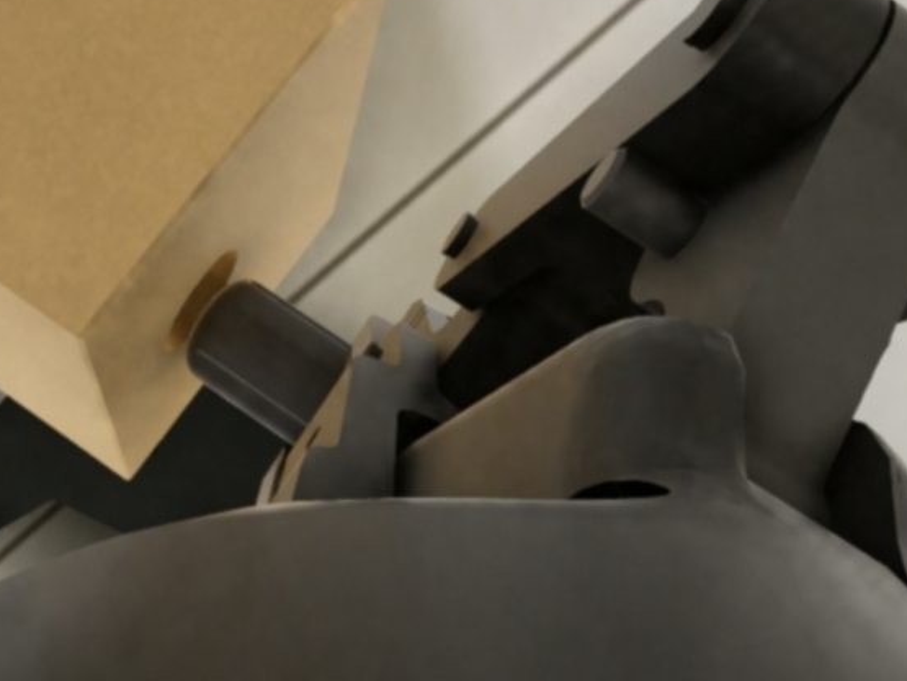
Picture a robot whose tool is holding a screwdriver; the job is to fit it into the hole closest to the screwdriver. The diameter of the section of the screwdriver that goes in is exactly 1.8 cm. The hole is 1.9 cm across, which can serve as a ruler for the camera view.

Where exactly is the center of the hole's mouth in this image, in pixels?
(201, 300)

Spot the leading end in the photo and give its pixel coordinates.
(208, 317)

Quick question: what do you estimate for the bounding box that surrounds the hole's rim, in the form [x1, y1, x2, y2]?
[164, 250, 237, 350]

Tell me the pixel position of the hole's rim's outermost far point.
(212, 308)

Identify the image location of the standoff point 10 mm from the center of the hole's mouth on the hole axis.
(254, 337)

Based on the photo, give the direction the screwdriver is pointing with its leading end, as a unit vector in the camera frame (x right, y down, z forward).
[-0.82, -0.57, 0.11]

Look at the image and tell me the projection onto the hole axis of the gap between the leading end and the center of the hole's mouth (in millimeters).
1

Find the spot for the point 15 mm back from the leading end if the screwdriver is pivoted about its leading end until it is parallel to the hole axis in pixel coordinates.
(285, 371)

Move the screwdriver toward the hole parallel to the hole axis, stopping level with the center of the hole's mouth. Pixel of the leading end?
(201, 312)

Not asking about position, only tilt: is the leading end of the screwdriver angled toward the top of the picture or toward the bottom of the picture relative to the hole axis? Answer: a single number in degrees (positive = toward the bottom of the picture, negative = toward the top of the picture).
0

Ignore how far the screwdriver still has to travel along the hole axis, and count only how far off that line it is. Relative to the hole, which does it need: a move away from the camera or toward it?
toward

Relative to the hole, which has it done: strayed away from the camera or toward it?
away

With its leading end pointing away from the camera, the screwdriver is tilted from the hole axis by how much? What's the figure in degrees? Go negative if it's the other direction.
1
